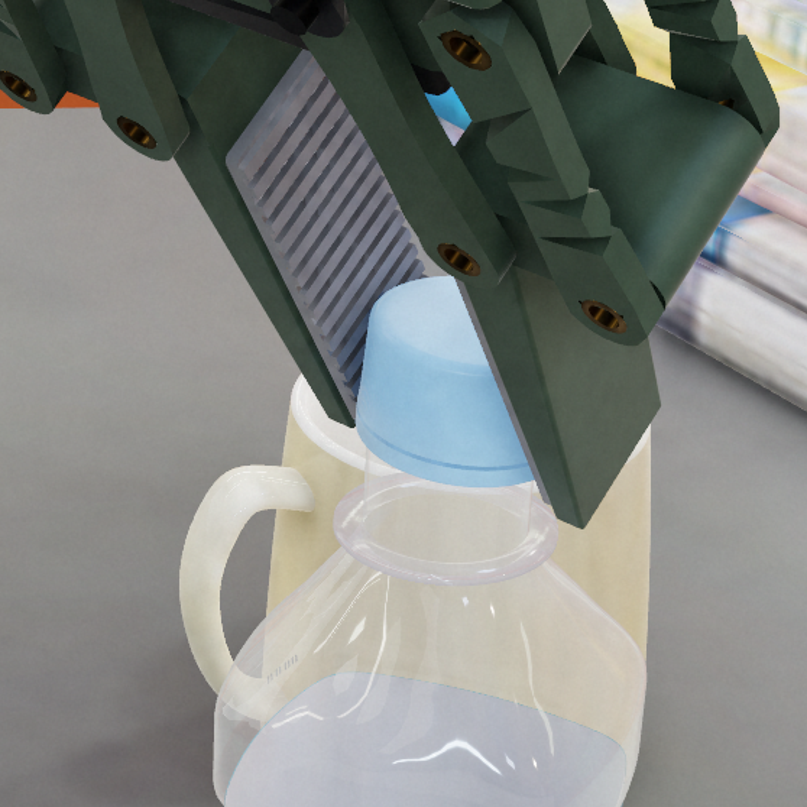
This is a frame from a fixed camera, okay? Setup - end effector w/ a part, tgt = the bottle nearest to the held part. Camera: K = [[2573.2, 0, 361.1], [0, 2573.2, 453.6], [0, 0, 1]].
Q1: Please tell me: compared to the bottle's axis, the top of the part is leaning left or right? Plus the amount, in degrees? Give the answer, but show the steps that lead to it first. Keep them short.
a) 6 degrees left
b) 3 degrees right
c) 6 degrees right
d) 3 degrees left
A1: Leading end at (461, 434)
10 mm back along its center line: (469, 374)
If it were straight, that would be at (465, 372)
The difference has a component of 4.4 px right
At about 6.9 px/mm, that's 4.4 / 6.9 = 0.6 mm
Its top leans asin(0.6 / 10) = 3° that way, so its leading end points left
Final answer: b
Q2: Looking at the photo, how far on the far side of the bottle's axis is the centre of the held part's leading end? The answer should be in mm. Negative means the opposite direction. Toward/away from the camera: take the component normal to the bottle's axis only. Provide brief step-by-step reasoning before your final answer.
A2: Leading end at (461, 434), bottle at (446, 520)
Gap along the axis ≈ 13.9 mm
Pushed straight on, it lands at (455, 517)
Its miss has a component of 4.3 px to the far side
Scale that way ≈ 3.23 px/mm
Offset = 4.3 / 3.23 = 1.3 mm
Final answer: 1.3
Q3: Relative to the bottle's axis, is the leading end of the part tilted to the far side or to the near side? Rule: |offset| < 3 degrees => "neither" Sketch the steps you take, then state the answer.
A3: If it were straight, the part would be seen about 63° from end-on
It's seen about 61° from end-on
Its top leans 63 - 61 = 2° to the near side, so its leading end points to the far side
Final answer: neither
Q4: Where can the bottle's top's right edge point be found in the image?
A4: (559, 528)
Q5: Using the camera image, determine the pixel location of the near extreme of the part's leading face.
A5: (457, 487)
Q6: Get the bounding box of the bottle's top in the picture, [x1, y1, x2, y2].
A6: [334, 468, 556, 577]
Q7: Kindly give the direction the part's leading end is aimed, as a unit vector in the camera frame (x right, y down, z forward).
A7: [-0.10, 0.86, 0.49]
